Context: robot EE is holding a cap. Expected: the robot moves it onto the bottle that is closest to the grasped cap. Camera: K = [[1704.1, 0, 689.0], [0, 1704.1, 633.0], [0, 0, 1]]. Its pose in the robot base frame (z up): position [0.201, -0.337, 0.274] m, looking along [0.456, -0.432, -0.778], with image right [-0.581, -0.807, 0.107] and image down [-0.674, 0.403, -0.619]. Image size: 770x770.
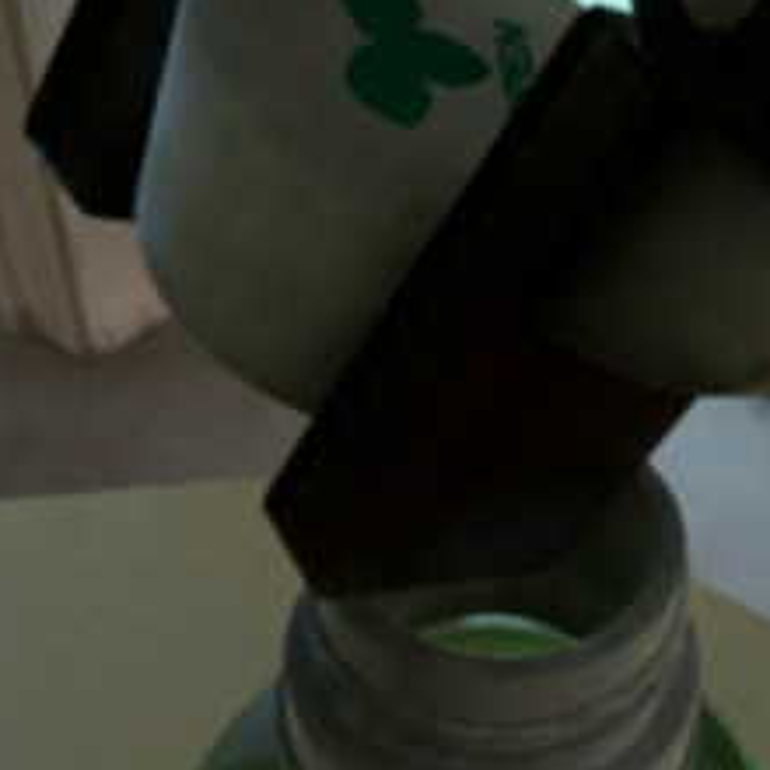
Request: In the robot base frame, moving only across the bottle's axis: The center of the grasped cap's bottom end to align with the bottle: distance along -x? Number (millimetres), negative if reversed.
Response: 13.5
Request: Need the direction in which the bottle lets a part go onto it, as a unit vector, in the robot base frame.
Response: [0.00, 0.00, -1.00]
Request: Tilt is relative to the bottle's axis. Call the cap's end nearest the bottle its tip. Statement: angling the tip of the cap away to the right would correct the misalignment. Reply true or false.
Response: true
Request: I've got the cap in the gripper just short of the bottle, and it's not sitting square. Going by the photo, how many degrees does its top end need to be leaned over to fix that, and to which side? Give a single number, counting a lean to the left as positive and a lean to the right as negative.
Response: 17°
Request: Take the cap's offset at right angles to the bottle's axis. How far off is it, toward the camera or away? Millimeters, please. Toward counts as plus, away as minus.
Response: -10.7 mm
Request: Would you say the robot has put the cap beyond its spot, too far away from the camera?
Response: Yes
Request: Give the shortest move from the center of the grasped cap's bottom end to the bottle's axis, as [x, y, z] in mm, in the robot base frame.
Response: [-13.5, -1.9, 0.0]
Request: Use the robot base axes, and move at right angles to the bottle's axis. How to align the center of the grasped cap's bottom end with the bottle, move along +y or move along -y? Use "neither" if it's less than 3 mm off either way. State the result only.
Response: neither
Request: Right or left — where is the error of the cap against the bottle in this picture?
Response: Left
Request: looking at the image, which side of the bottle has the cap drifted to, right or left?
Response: left
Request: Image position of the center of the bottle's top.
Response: (501, 530)
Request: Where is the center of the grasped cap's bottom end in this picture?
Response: (370, 277)
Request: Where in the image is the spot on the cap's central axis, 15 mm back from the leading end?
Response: (436, 90)
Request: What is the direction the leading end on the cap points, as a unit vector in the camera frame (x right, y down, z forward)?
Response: [-0.39, 0.58, 0.71]
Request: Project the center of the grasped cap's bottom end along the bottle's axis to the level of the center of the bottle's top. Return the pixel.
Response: (377, 417)
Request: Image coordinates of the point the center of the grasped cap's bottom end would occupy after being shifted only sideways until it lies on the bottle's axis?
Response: (506, 394)
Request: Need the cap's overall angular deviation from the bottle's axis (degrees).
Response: 17°
